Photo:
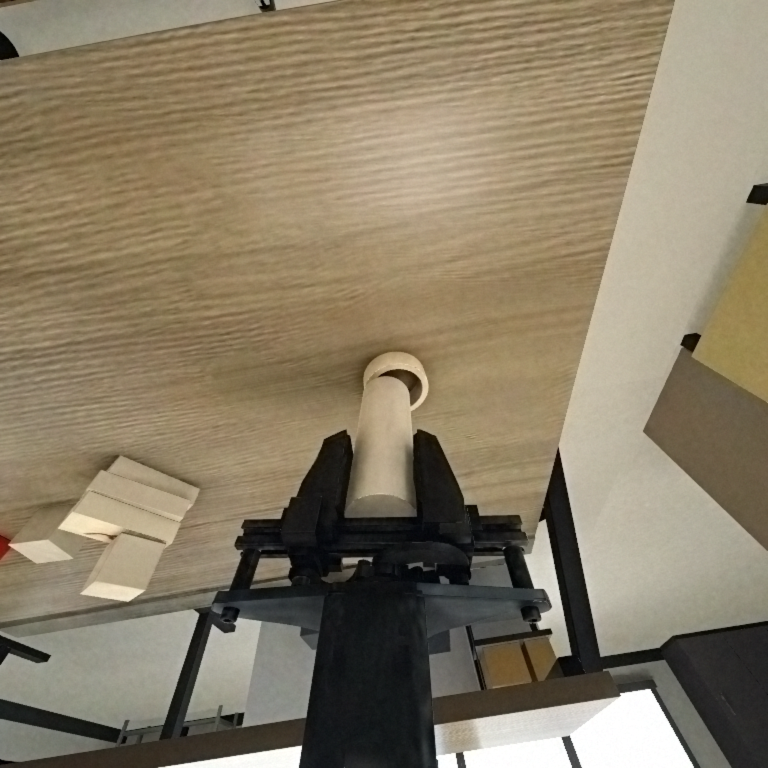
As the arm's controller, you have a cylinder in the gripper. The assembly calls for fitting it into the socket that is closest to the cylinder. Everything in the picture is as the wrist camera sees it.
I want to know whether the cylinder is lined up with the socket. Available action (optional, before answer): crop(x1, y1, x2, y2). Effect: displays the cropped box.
crop(260, 320, 530, 590)
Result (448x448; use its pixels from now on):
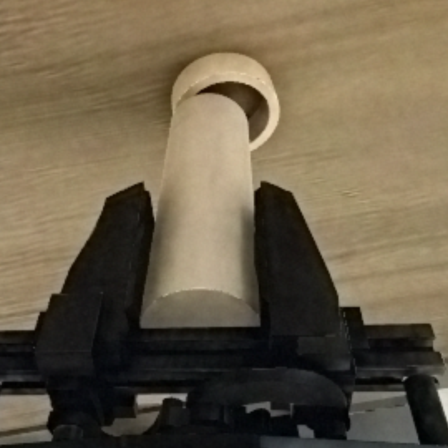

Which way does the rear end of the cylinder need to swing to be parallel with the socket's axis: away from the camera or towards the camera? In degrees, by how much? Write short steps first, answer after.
Leading end at (209, 127)
50 mm back along its center line: (205, 216)
If it were straight, that would be at (224, 229)
The difference has a component of 14.7 px towards the camera
At about 2.27 px/mm, that's 14.7 / 2.27 = 6.5 mm
Its rear end leans asin(6.5 / 50) = 7° that way, so its leading end points away from the camera
=> away, 7°

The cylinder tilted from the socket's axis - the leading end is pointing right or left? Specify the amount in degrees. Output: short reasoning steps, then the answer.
Leading end at (209, 127)
50 mm back along its center line: (205, 216)
If it were straight, that would be at (224, 229)
The difference has a component of 16.1 px left
At about 3.35 px/mm, that's 16.1 / 3.35 = 4.8 mm
Its rear end leans asin(4.8 / 50) = 6° that way, so its leading end points right
=> right, 6°

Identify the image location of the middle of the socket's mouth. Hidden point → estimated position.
(226, 117)

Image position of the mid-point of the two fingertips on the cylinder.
(203, 210)

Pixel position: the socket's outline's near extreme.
(221, 82)

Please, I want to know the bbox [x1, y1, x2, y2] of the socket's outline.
[183, 81, 268, 150]

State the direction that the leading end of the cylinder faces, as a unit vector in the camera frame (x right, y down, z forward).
[0.03, -0.49, 0.87]

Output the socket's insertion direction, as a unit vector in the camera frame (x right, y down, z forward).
[-0.09, -0.59, 0.81]

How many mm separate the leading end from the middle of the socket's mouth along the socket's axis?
3.0 mm

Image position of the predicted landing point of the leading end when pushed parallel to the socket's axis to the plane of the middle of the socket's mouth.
(208, 122)

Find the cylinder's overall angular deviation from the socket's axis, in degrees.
9°
